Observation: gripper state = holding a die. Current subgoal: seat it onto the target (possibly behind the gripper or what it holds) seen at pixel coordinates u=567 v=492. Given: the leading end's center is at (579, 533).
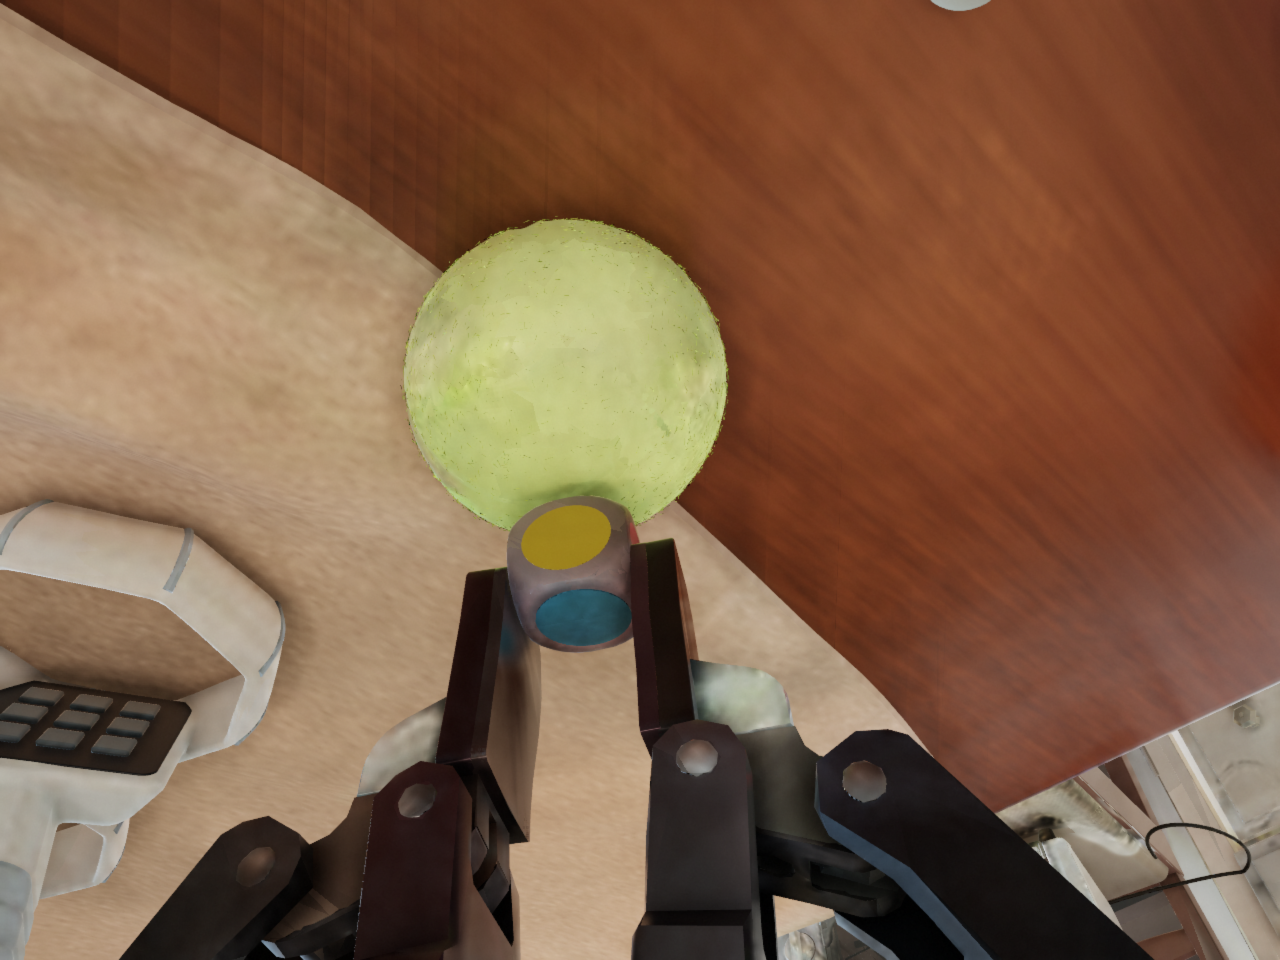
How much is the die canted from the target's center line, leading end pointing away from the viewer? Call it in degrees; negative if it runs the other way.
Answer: 0
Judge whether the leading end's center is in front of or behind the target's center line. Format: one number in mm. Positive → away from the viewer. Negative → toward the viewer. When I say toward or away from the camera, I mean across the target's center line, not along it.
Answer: 2
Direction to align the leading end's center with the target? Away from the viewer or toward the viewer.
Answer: Toward
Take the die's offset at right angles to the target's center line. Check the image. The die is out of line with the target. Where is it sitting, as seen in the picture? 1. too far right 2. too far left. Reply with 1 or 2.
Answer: 1
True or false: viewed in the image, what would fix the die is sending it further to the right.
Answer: False
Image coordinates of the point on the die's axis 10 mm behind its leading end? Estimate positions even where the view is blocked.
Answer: (580, 576)
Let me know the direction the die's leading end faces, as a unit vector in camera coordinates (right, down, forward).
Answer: [-0.06, -0.67, 0.74]
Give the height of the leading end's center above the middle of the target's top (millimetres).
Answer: 8
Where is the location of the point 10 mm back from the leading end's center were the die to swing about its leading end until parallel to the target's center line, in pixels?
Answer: (579, 576)
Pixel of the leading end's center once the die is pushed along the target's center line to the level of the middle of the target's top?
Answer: (578, 502)
